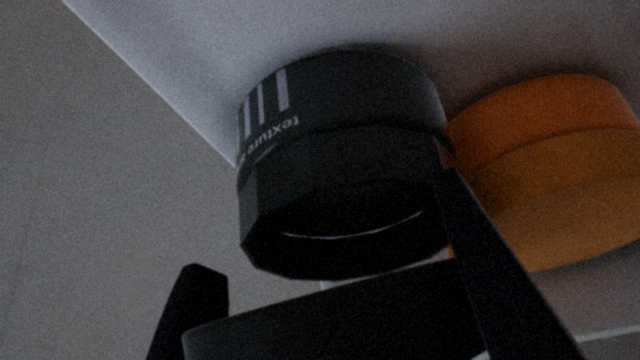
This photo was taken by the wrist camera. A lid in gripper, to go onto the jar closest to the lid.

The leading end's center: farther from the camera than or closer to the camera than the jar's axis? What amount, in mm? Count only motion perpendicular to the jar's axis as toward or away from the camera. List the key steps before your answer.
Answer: Leading end at (327, 294), jar at (356, 240)
Gap along the axis ≈ 16.5 mm
Pushed straight on, it lands at (319, 236)
Its miss has a component of 9.8 px closer to the camera
Scale that way ≈ 1.47 px/mm
Offset = 9.8 / 1.47 = 6.7 mm
=> 6.7 mm closer
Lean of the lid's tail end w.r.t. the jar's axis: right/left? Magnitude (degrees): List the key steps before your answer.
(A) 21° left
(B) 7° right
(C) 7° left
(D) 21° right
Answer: Leading end at (327, 294)
10 mm back along its center line: (337, 334)
If it were straight, that would be at (332, 334)
The difference has a component of 4.7 px right
At about 4.02 px/mm, that's 4.7 / 4.02 = 1.2 mm
Its tail end leans asin(1.2 / 10) = 7° that way, so its leading end points left
=> B
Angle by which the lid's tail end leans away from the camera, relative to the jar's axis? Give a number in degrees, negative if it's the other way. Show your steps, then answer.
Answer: If it were straight, the lid would be seen about 72° from end-on
It's seen about 88° from end-on
Its tail end leans 88 - 72 = 16° farther from the camera, so its leading end points closer to the camera
=> +16
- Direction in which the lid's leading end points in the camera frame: [-0.25, -0.93, 0.26]
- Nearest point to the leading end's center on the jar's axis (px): (366, 296)
